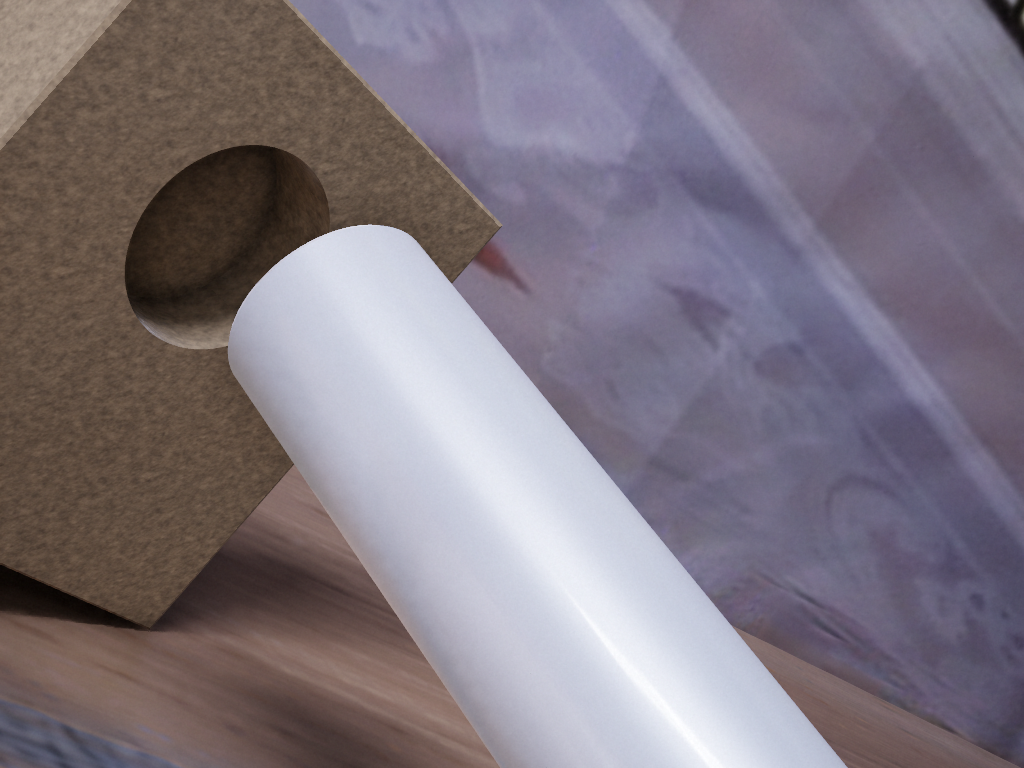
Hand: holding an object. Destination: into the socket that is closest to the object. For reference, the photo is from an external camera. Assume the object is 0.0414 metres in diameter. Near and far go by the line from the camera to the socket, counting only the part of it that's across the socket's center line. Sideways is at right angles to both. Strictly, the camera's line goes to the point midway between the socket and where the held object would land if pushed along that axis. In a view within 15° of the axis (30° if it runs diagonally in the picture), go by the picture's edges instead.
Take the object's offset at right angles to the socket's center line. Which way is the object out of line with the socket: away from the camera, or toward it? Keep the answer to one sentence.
It is out of line away from the camera.

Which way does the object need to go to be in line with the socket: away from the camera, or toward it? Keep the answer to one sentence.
It needs to go toward the camera.

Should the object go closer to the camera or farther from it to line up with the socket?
Closer

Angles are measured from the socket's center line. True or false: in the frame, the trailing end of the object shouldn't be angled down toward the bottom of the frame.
True

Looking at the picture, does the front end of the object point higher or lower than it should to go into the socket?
higher

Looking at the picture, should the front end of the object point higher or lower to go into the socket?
lower

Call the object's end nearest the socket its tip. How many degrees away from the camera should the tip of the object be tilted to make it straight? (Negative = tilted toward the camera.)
9°

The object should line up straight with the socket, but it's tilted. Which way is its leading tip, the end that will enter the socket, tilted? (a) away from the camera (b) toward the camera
b

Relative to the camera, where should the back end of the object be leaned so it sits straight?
Toward the camera
